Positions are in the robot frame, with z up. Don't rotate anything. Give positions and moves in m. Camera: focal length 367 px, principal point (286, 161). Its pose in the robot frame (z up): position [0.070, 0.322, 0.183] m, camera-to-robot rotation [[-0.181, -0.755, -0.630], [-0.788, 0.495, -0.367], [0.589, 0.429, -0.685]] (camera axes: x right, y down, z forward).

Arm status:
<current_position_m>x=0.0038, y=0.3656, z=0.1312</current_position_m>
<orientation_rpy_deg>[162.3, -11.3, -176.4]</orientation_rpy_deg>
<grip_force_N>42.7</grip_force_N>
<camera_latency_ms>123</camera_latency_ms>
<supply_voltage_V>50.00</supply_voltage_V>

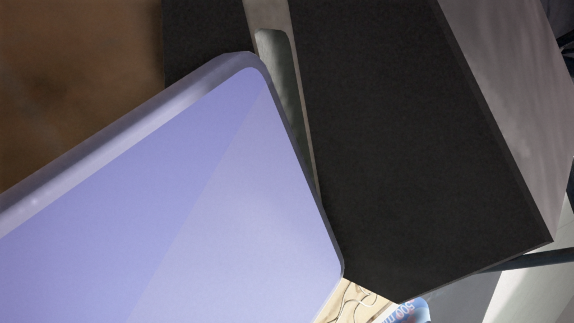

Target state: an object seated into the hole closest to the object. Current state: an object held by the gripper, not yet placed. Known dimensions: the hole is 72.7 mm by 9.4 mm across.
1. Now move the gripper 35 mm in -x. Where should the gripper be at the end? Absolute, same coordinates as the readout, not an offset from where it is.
x=-0.0312, y=0.3656, z=0.1312
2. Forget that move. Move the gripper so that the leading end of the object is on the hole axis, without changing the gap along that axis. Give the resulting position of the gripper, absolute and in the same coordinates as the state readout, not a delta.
x=0.0039, y=0.3668, z=0.1273
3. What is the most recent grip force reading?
42.7 N
